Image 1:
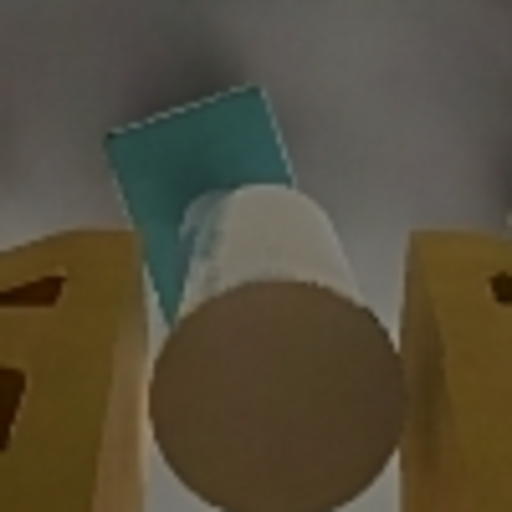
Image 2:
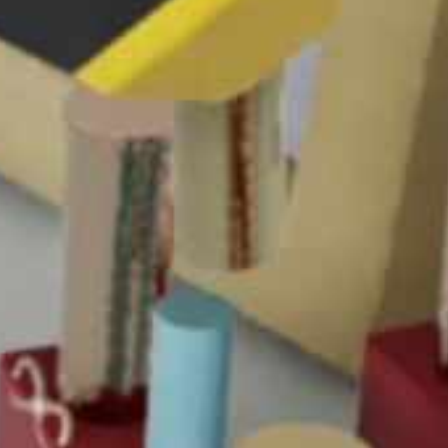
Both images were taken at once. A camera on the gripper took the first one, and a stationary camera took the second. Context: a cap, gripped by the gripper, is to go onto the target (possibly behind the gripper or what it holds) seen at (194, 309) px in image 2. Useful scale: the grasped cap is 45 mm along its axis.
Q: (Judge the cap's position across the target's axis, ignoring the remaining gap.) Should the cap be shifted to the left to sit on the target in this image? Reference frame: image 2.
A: Yes

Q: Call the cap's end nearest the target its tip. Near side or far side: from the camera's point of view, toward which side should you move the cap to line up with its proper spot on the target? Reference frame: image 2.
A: Far side

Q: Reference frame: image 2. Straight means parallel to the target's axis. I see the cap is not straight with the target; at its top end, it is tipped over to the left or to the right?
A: It is tipped to the left.

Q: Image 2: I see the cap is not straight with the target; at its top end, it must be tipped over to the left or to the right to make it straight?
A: It must be tipped to the right.
